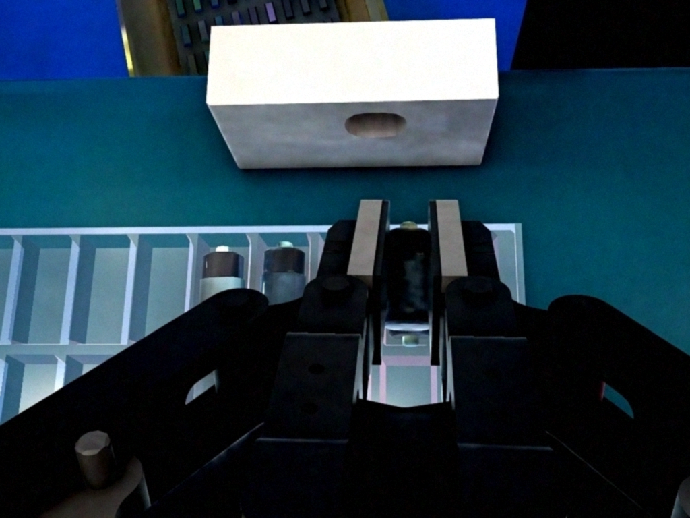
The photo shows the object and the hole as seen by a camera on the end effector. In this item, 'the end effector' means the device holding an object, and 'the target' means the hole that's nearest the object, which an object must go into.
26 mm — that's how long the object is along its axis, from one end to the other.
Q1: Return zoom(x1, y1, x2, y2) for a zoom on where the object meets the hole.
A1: zoom(260, 90, 570, 400)
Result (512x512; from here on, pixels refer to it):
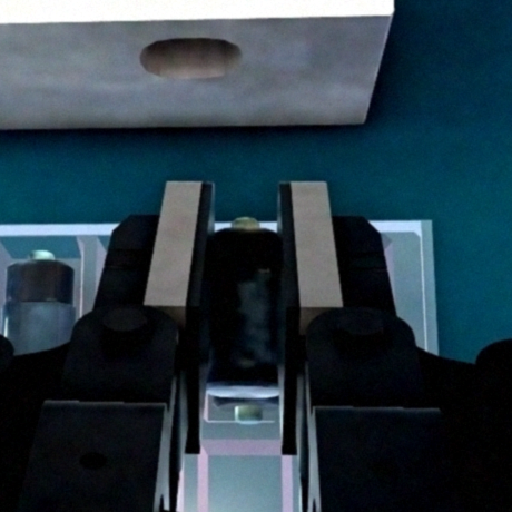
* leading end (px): (245, 220)
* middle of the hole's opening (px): (191, 58)
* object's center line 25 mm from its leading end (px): (244, 382)
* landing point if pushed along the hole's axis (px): (243, 69)
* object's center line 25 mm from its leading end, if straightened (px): (247, 382)

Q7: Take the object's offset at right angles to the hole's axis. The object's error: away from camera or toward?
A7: Away from the camera.

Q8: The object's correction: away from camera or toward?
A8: Toward the camera.

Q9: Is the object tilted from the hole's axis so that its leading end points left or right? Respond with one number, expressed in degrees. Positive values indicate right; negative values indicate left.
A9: +1

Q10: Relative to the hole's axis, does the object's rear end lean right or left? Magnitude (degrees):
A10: left, 1°

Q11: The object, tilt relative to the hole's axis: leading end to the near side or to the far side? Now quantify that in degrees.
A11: 0°
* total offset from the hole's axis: 9.0 mm
